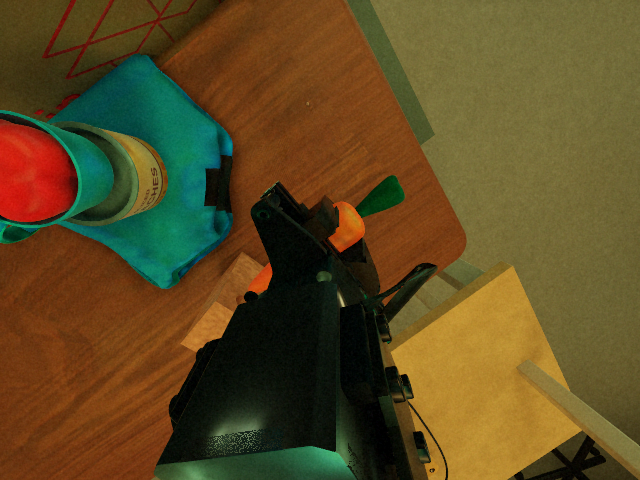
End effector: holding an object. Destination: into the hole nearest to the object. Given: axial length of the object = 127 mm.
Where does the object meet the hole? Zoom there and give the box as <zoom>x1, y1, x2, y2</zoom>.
<zoom>200, 240, 300, 340</zoom>
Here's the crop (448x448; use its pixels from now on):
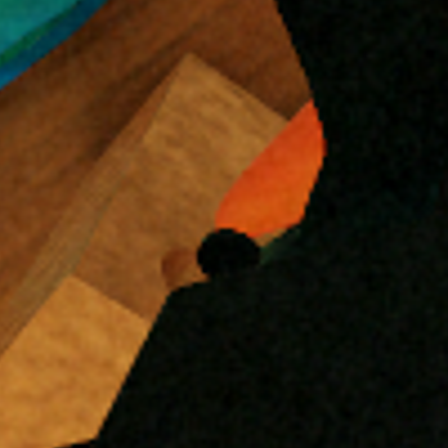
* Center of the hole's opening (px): [211, 290]
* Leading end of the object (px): [221, 229]
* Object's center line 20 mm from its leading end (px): [315, 163]
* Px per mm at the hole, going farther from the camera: 3.1
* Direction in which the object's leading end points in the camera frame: [-0.80, 0.57, 0.20]
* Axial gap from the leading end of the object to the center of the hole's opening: 8 mm
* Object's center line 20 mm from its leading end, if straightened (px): [298, 138]
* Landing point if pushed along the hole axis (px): [191, 265]

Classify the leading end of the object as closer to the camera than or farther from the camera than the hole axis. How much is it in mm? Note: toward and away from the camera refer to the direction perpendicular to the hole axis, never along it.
Farther, 2 mm

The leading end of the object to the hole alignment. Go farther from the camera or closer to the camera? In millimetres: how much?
Closer, 2 mm

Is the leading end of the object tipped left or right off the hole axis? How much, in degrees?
Left, 13 deg

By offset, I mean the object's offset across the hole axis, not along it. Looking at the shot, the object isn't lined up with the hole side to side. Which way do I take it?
Right

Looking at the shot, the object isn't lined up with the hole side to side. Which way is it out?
Left
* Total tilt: 14 deg
